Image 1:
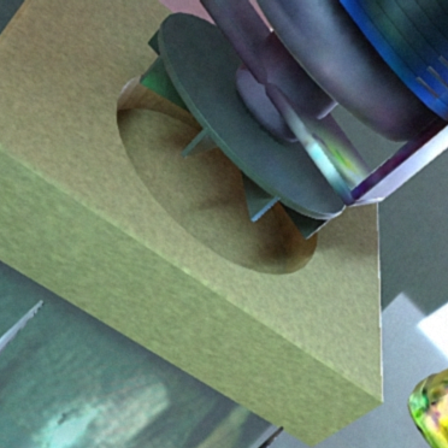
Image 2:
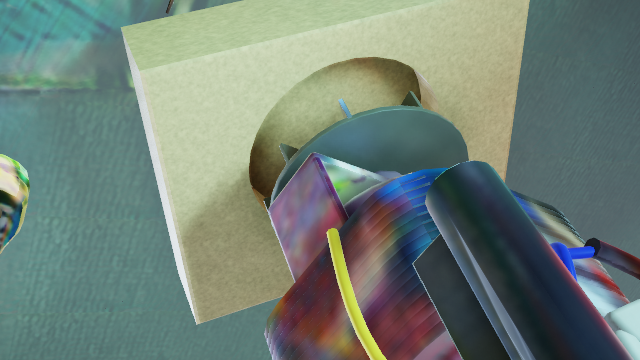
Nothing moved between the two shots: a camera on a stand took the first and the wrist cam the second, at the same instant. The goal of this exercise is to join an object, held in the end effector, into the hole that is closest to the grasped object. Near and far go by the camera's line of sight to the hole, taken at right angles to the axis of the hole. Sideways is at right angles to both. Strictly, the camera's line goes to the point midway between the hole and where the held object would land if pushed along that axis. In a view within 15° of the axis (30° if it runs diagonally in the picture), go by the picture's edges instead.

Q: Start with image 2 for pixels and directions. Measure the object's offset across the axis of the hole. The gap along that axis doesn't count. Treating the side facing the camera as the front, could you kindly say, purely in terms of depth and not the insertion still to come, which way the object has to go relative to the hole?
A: Toward the front
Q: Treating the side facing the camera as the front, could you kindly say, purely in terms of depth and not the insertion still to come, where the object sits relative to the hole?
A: Behind it
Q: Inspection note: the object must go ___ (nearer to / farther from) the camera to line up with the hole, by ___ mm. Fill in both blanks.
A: Nearer to, 5.7 mm
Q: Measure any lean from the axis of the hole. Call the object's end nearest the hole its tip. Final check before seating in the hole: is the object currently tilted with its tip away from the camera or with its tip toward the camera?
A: It is tilted with its tip 3° toward the camera.
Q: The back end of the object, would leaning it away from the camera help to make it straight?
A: No
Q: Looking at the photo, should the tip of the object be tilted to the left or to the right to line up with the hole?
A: To the left.
